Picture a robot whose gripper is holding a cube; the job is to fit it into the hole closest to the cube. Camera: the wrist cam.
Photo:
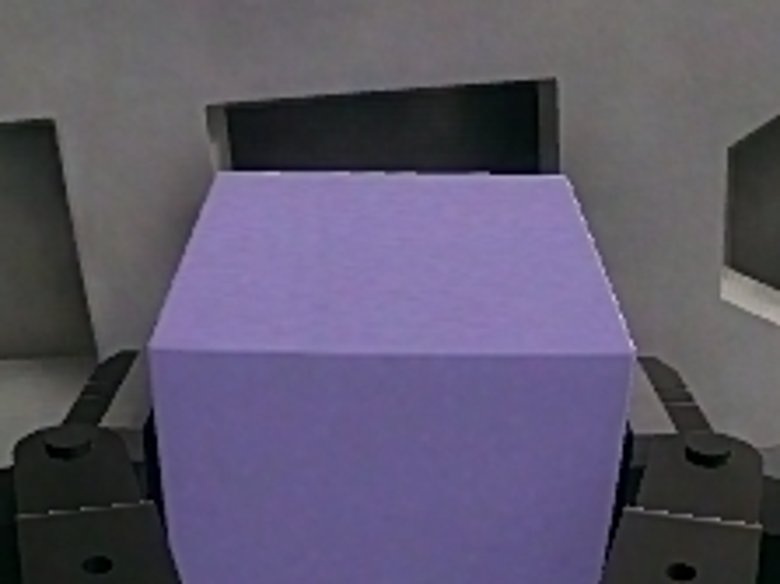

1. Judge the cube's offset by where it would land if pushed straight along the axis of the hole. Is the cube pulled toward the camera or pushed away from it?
pushed
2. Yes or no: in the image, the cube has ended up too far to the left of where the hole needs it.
Yes
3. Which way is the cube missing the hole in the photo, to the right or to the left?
It's missing it to the left.
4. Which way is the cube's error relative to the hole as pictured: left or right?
Left
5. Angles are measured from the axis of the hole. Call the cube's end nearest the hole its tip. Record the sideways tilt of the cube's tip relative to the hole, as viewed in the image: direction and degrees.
Right, 1.8°
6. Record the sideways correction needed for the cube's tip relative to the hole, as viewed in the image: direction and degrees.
Left, 1.8°
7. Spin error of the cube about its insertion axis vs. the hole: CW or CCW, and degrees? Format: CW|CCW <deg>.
CW 4.7
